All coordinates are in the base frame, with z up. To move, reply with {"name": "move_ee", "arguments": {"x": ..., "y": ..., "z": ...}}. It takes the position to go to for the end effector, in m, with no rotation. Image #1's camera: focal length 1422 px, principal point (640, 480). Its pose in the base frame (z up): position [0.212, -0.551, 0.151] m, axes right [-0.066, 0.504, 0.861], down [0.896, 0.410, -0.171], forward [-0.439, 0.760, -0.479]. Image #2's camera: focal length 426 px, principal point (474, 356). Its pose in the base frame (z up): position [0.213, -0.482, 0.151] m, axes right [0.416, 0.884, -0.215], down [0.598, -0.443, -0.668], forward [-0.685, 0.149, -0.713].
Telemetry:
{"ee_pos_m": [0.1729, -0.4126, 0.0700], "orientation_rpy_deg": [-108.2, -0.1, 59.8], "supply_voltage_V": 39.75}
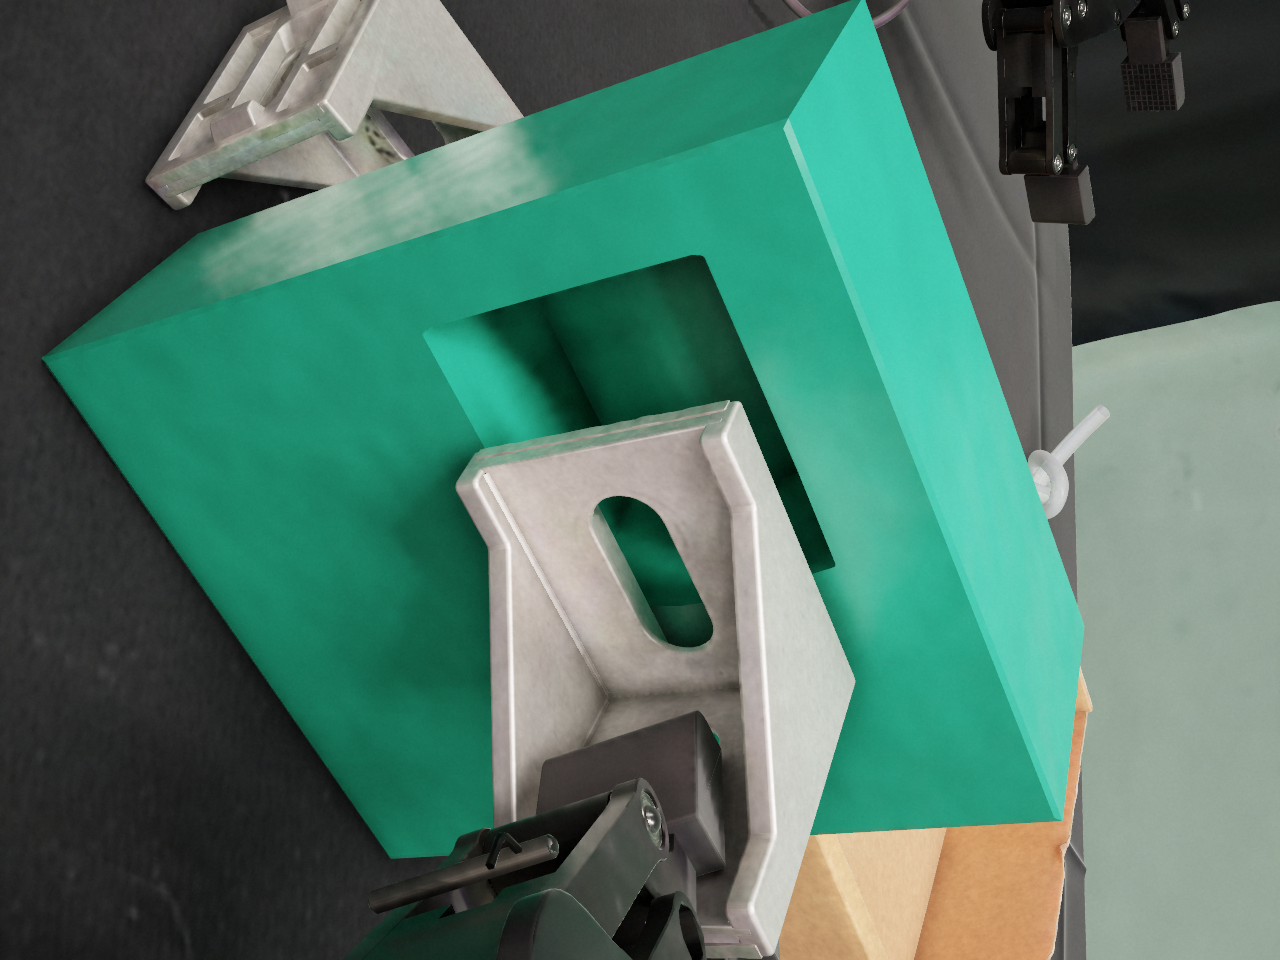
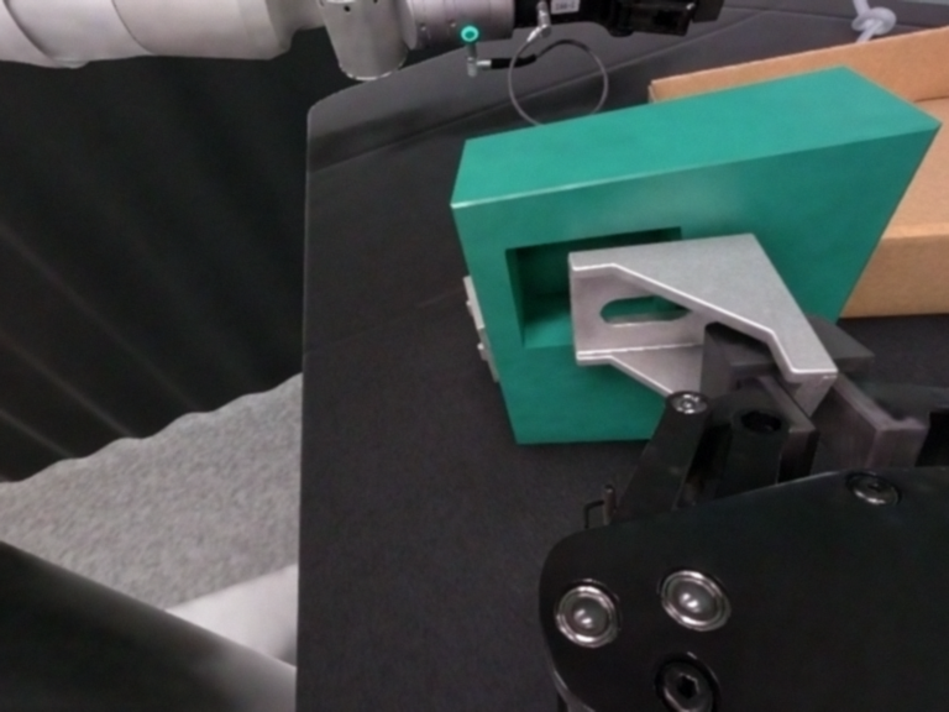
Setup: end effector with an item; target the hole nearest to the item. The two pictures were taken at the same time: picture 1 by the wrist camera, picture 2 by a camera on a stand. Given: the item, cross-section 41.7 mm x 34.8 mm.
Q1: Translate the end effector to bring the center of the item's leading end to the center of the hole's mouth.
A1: {"name": "move_ee", "arguments": {"x": 0.1652, "y": -0.4243, "z": 0.0705}}
